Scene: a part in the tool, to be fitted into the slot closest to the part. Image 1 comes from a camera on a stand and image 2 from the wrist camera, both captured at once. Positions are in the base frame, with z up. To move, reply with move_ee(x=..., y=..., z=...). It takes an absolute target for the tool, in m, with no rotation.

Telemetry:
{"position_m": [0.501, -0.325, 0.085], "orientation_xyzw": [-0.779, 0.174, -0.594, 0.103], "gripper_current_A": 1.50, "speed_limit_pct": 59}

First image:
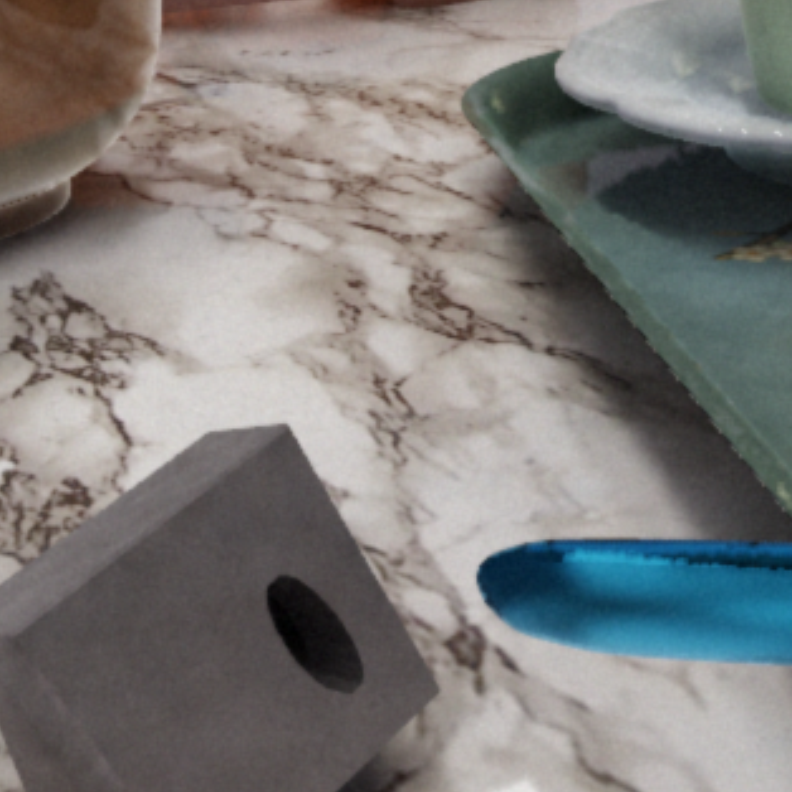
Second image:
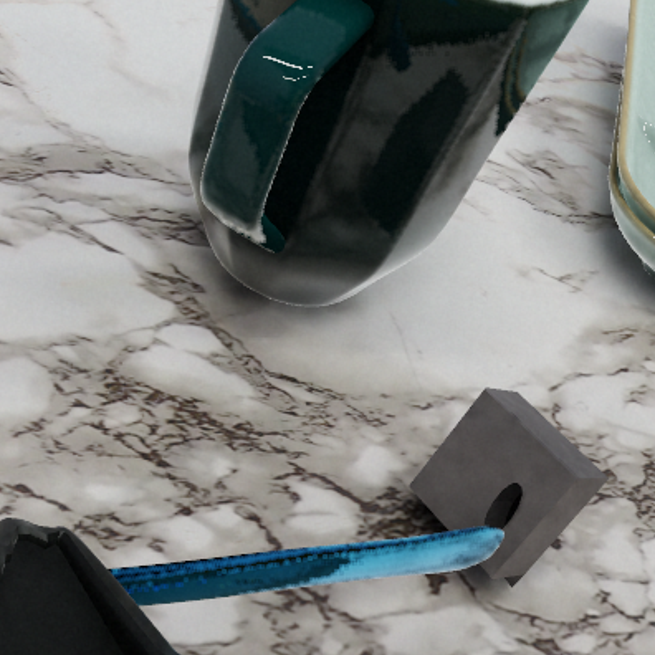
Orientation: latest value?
[-0.779, 0.174, -0.594, 0.103]
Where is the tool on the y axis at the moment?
-0.325 m
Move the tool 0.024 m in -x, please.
move_ee(x=0.477, y=-0.325, z=0.085)
